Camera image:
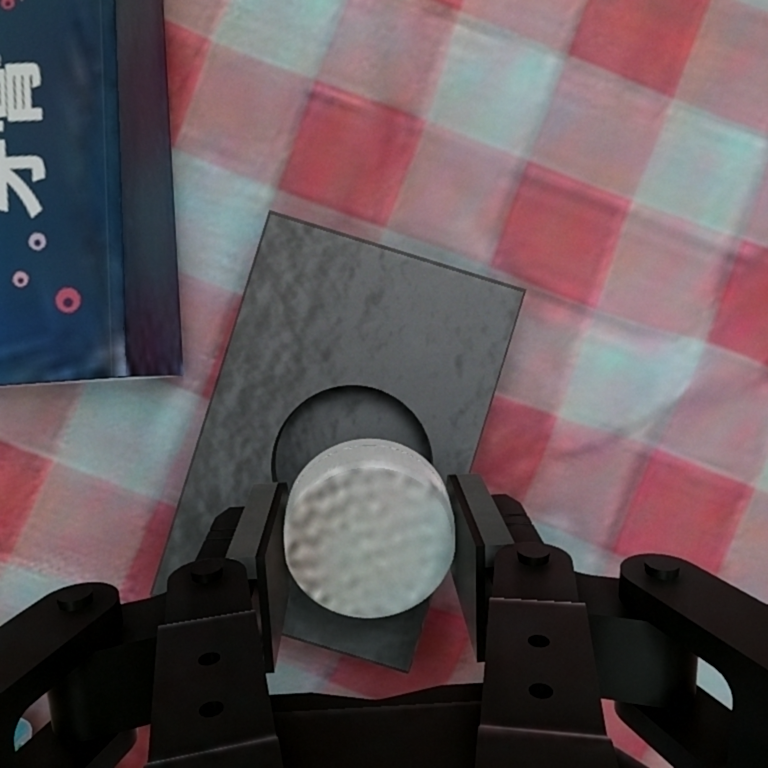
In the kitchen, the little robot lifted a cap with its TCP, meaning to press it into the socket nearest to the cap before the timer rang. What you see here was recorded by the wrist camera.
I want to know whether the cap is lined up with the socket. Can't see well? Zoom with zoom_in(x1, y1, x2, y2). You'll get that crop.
zoom_in(160, 320, 540, 700)
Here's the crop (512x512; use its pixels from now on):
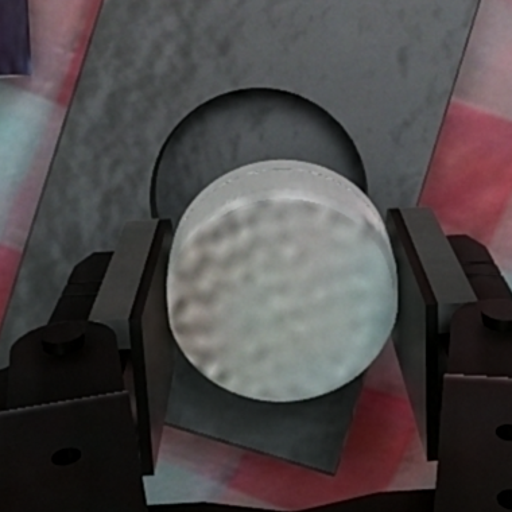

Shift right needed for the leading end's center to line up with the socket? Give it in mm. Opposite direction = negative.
-4.3

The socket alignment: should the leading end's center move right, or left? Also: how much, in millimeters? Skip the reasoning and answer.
left, 4.3 mm

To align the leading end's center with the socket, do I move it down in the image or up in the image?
up

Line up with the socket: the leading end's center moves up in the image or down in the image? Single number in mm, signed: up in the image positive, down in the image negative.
8.7
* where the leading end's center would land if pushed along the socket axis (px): [282, 244]
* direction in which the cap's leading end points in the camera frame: [-0.04, -0.27, 0.96]
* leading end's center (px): [281, 262]
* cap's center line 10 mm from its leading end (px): [282, 291]
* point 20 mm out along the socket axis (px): [255, 209]

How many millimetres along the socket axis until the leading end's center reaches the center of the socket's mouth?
Can't tell exactly when looking along the axis: about 6 to 25 mm. A side view would settle it.

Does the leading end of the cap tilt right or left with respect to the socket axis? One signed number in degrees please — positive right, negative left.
-2

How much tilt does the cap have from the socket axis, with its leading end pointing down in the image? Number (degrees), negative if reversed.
-16

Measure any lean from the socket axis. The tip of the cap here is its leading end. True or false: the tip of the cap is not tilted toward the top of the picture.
False
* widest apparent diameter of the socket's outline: 219 px
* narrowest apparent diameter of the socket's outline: 217 px
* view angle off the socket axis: 6°
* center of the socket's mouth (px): [259, 196]
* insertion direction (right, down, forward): [-0.01, 0.01, 1.00]
